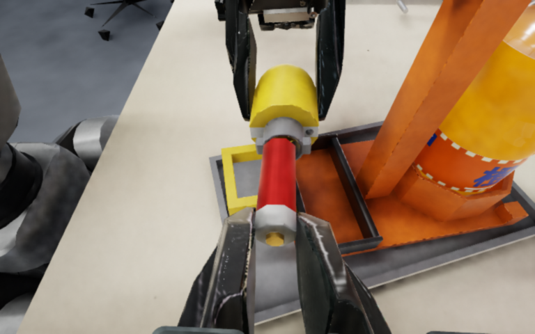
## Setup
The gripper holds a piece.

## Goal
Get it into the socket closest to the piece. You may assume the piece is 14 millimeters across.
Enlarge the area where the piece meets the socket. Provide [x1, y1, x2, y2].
[170, 80, 370, 280]
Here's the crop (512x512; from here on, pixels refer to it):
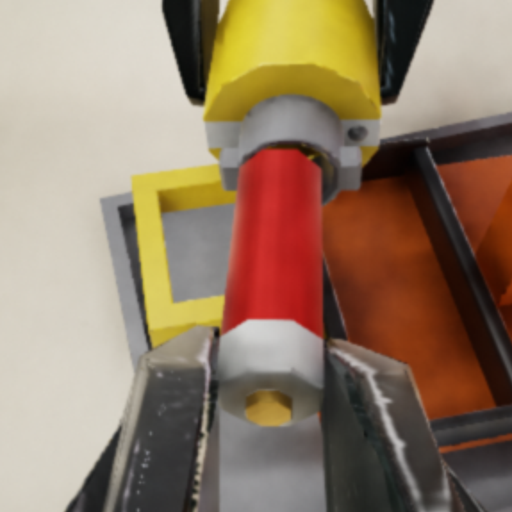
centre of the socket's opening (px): (289, 178)
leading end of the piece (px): (280, 177)
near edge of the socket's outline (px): (291, 145)
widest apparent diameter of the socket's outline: 90 px
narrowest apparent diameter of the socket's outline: 62 px
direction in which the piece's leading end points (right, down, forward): [0.06, -0.71, 0.70]
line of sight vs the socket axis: 46 deg
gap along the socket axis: 4.6 mm
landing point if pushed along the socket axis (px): (281, 158)
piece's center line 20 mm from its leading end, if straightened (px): (275, 270)

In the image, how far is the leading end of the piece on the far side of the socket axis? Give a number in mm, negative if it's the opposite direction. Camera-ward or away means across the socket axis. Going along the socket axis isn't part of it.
-5.0

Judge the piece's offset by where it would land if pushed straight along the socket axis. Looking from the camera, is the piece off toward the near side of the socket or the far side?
Near side

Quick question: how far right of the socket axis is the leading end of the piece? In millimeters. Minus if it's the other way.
-1.7

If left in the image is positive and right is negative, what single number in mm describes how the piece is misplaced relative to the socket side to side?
+1.7 mm

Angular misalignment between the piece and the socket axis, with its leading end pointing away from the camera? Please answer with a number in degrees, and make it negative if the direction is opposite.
+5

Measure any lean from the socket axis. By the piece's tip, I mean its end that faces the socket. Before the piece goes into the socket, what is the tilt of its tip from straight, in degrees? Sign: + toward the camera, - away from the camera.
-5°
